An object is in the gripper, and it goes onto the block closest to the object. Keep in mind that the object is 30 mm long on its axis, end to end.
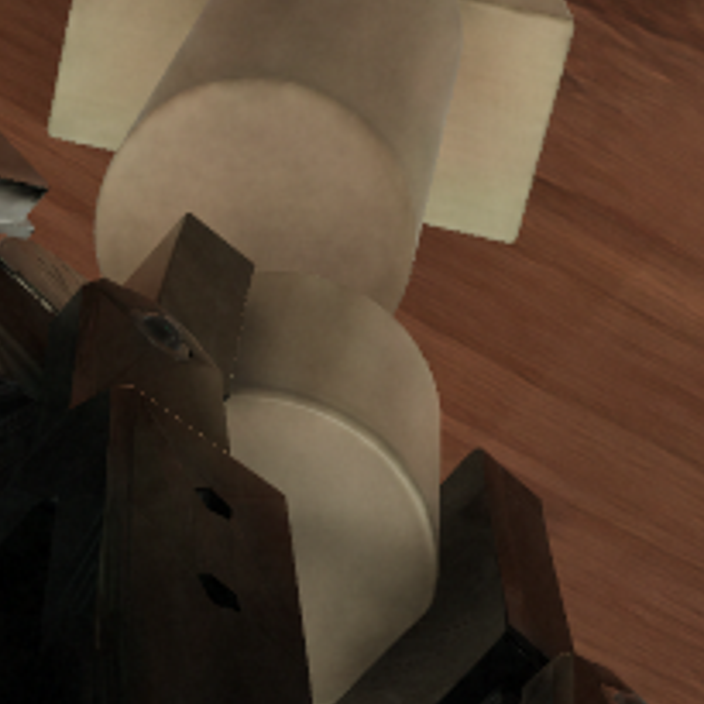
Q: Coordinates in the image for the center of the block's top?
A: (253, 238)
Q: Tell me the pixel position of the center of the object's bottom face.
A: (282, 416)
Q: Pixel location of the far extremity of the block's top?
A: (218, 387)
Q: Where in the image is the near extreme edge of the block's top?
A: (289, 81)
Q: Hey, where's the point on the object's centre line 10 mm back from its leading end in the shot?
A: (273, 459)
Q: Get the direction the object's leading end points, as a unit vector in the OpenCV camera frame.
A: [0.12, -0.32, 0.94]
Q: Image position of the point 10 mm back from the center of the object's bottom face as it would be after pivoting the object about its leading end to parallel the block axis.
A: (275, 456)
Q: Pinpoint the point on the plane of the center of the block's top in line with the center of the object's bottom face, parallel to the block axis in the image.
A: (291, 367)
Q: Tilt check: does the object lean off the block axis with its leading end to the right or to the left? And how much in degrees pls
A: 0°
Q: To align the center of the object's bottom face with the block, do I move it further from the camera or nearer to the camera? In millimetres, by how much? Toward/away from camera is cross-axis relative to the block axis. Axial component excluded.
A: 12.0 mm nearer
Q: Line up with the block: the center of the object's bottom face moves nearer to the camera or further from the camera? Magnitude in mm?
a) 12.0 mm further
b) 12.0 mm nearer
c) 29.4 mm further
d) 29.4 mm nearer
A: b
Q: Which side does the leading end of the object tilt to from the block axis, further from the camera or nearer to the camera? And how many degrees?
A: 2° nearer
